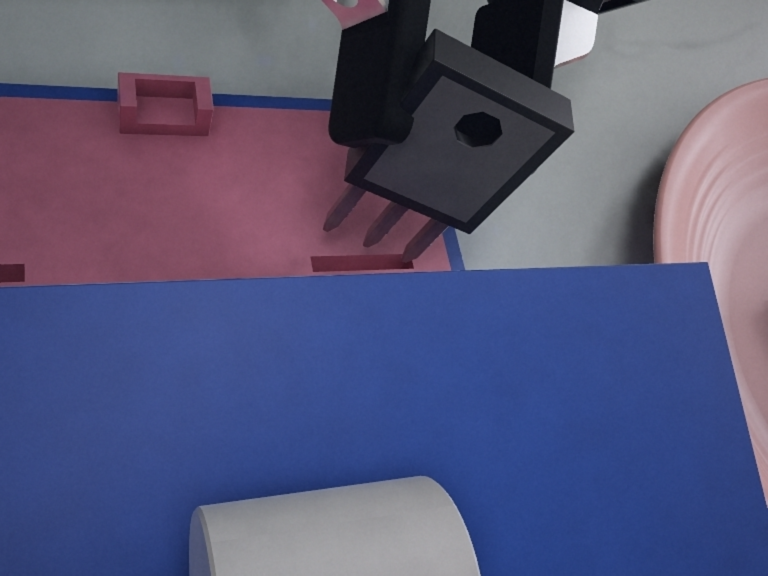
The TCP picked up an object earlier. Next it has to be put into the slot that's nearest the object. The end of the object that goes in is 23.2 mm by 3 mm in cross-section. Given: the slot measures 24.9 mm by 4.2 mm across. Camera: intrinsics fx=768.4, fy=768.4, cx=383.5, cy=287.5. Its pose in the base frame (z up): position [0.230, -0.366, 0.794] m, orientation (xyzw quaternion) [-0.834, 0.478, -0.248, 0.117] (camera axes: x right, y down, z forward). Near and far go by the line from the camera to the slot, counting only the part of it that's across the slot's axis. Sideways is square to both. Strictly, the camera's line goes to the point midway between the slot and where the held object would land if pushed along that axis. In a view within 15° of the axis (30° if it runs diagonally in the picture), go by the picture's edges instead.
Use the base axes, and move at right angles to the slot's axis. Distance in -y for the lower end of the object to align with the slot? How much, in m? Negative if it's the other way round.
0.0017

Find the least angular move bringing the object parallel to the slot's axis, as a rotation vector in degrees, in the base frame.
[-7, -11, 0]

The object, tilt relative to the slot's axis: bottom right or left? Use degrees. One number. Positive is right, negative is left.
-7

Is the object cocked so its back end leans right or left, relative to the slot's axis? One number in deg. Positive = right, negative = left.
7

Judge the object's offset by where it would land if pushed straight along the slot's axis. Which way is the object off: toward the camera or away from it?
Away from the camera, 0.8 mm.

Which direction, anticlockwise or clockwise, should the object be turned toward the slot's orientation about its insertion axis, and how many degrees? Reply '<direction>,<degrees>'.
anticlockwise,18

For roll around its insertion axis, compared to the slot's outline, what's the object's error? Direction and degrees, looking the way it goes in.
Clockwise 18°

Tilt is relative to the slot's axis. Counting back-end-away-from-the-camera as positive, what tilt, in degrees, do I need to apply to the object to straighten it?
-11 degrees

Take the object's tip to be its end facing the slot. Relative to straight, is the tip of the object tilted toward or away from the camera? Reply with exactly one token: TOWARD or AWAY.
TOWARD

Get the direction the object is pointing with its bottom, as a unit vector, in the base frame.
[-0.19, 0.12, -0.97]

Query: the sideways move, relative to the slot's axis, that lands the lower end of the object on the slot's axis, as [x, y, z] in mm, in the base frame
[-0.8, -1.7, 0.0]

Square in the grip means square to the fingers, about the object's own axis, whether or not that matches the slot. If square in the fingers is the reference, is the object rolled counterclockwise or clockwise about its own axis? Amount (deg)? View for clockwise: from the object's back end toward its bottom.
Clockwise, 16 degrees

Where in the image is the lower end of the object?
(365, 245)

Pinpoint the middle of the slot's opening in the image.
(363, 262)

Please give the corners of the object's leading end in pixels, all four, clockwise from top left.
(322, 225), (406, 258), (406, 265), (321, 231)

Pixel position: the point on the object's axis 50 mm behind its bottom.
(493, 95)

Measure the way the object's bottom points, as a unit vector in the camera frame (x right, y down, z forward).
[-0.48, 0.50, 0.72]

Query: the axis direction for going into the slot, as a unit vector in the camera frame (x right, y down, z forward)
[-0.30, 0.43, 0.85]

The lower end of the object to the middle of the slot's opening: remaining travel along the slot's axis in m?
0.0054 m

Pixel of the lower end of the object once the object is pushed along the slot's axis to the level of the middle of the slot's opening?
(358, 256)
